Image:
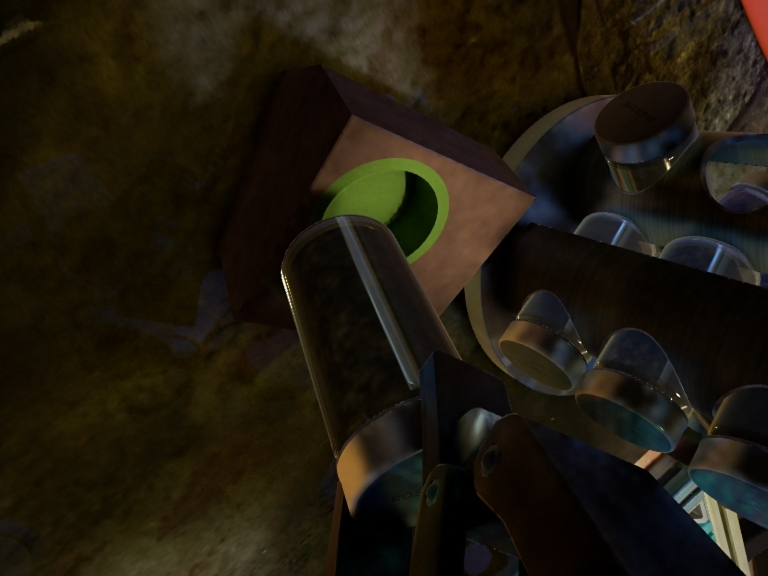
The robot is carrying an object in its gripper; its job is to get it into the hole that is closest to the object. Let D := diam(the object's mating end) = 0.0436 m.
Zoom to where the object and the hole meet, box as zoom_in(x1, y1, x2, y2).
zoom_in(120, 100, 560, 540)
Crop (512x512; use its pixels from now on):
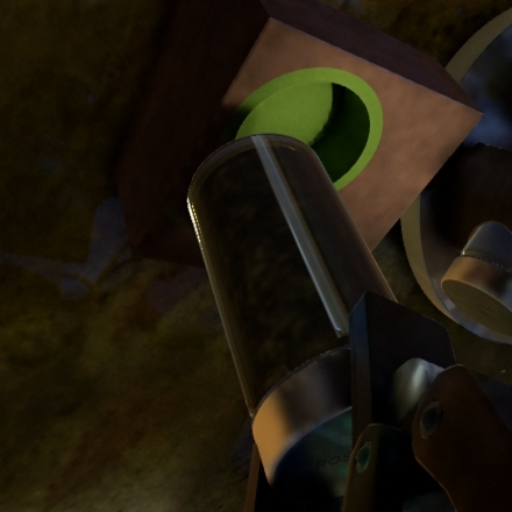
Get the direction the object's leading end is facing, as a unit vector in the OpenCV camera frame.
[-0.32, -0.67, 0.67]
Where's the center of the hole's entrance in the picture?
(303, 143)
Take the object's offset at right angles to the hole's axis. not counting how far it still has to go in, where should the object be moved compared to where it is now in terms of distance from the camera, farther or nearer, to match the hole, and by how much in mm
farther, 9.3 mm
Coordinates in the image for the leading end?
(254, 185)
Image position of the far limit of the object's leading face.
(276, 225)
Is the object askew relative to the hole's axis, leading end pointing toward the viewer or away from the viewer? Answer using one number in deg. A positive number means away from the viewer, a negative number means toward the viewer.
1
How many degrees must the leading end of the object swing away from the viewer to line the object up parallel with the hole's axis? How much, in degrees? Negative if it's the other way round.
-1
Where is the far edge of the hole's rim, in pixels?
(322, 189)
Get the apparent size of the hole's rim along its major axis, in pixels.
145 px
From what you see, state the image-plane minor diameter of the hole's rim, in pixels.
107 px
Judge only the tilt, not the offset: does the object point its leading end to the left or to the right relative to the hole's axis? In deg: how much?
0 degrees
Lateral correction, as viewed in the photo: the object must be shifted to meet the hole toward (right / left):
Right
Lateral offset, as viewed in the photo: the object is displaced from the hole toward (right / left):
Left
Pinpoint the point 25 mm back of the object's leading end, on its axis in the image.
(277, 240)
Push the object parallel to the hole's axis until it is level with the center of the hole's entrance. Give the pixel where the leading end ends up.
(240, 151)
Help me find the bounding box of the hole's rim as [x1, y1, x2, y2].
[232, 81, 369, 198]
